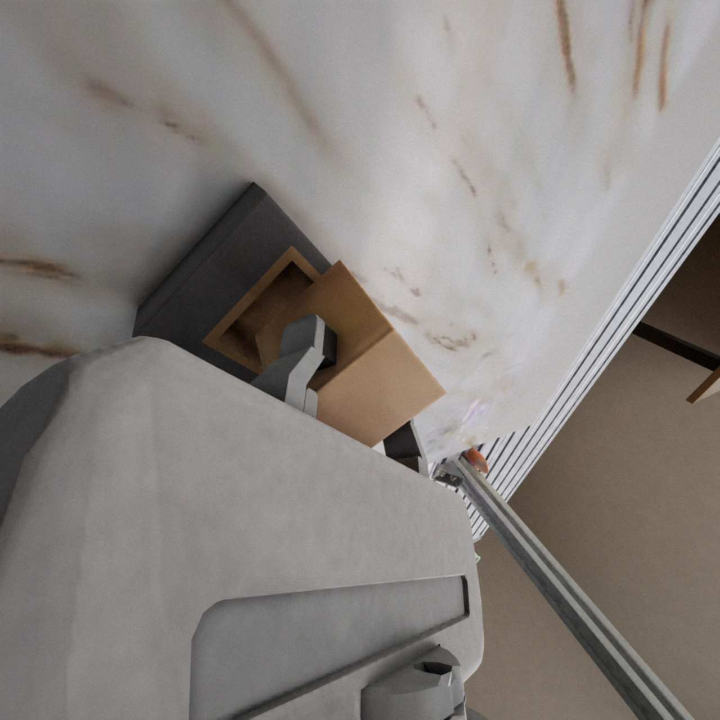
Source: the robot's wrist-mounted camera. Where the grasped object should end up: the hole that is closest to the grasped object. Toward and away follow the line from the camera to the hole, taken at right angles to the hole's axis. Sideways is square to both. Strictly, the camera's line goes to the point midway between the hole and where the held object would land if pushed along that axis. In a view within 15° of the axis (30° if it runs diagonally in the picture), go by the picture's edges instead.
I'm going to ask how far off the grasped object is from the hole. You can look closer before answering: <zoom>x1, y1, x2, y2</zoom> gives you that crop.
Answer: <zoom>200, 160, 540, 500</zoom>
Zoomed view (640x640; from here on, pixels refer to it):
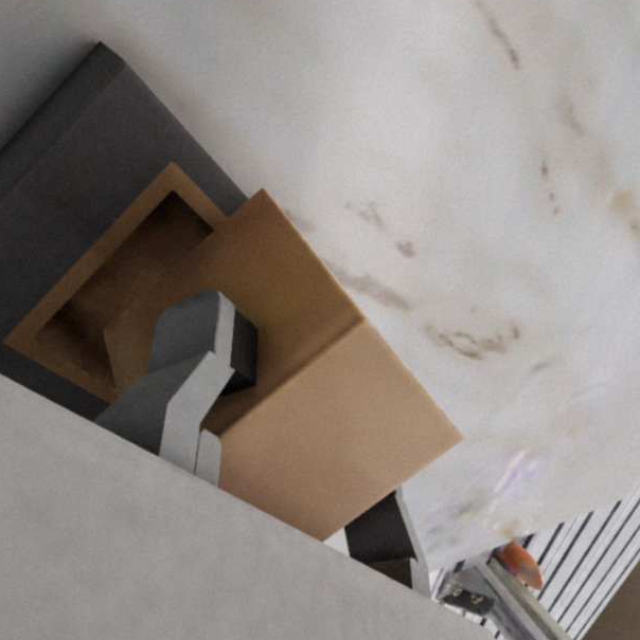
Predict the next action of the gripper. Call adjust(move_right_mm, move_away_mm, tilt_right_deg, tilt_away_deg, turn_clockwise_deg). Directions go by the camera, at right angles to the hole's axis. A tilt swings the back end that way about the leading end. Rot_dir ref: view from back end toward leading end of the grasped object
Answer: adjust(-19.2, 1.0, 5, -2, -1)
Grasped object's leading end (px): (244, 321)
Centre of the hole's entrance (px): (174, 322)
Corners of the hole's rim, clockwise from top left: (172, 189), (294, 308), (175, 424), (28, 339)
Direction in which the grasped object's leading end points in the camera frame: [-0.36, -0.63, 0.69]
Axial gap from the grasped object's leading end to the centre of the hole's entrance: 20.9 mm
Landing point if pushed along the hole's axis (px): (222, 290)
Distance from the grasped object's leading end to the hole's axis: 19.2 mm
